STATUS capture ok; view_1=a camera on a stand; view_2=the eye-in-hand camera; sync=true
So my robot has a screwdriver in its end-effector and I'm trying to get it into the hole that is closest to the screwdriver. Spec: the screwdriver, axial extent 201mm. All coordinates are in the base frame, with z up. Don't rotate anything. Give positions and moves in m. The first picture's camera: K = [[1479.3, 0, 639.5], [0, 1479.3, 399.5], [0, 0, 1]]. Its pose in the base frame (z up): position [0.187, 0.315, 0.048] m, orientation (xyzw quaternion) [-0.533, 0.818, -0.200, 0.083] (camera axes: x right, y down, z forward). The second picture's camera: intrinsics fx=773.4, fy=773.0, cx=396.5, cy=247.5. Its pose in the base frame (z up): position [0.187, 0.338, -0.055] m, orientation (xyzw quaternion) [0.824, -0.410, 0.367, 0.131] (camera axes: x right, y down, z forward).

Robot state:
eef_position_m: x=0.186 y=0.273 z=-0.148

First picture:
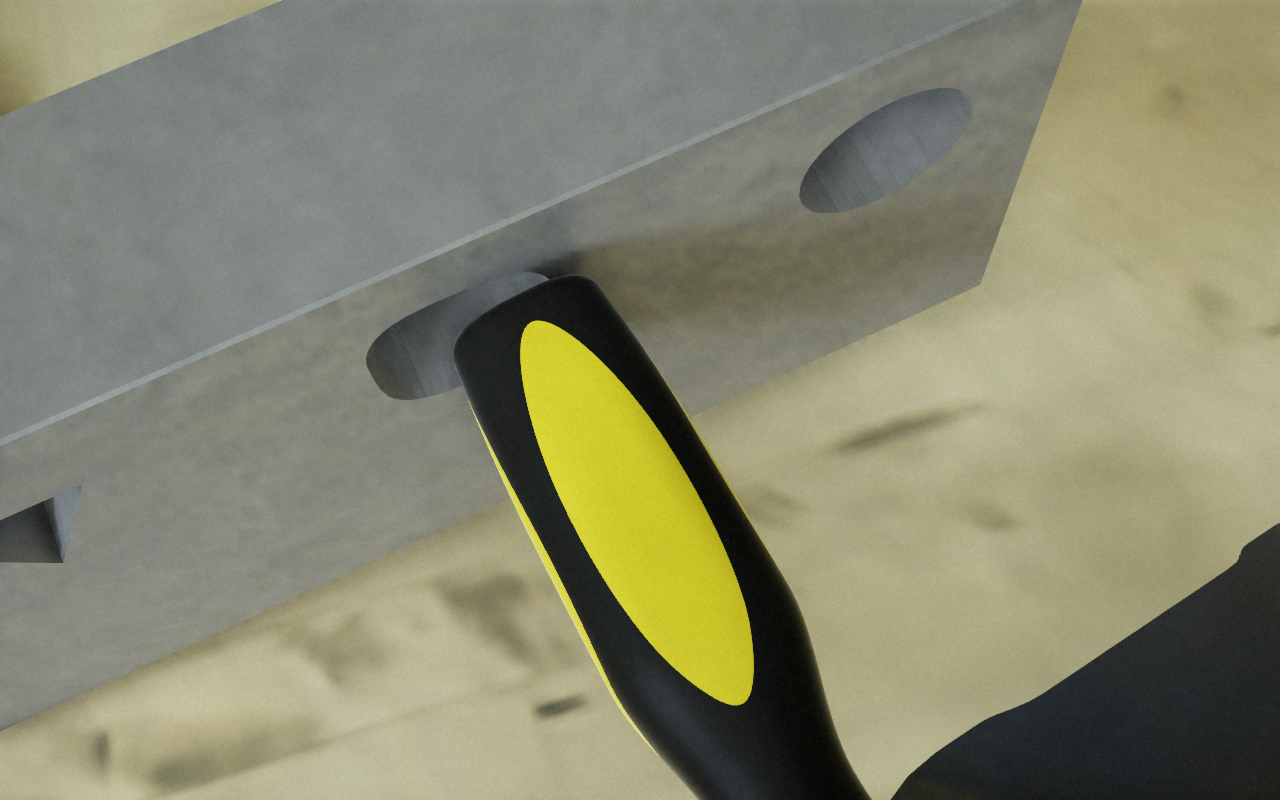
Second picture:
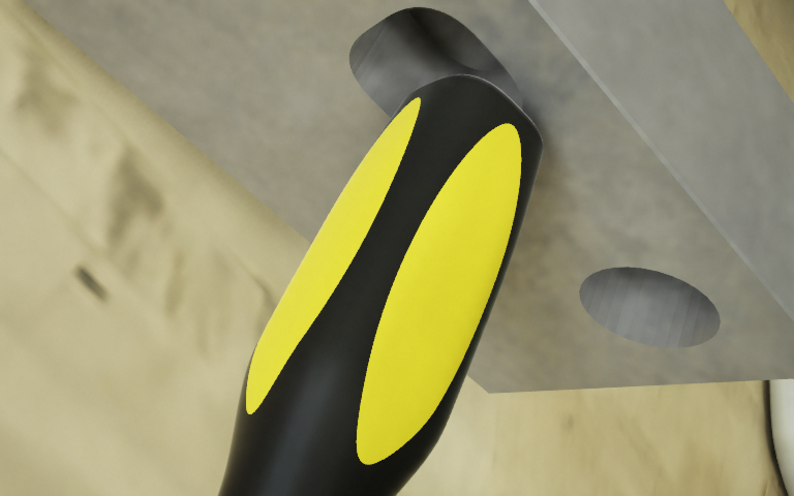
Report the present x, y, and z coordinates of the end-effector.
x=0.186 y=0.273 z=-0.148
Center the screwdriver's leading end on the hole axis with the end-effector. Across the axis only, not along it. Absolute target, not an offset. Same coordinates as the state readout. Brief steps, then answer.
Now at x=0.186 y=0.273 z=-0.148
Move by x=0.000 y=0.007 z=-0.006
x: 0.186 + 0.000 = 0.186
y: 0.273 + 0.007 = 0.280
z: -0.148 - 0.006 = -0.154
=> x=0.186 y=0.280 z=-0.154
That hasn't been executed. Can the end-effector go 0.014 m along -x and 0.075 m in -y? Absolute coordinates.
x=0.172 y=0.198 z=-0.148
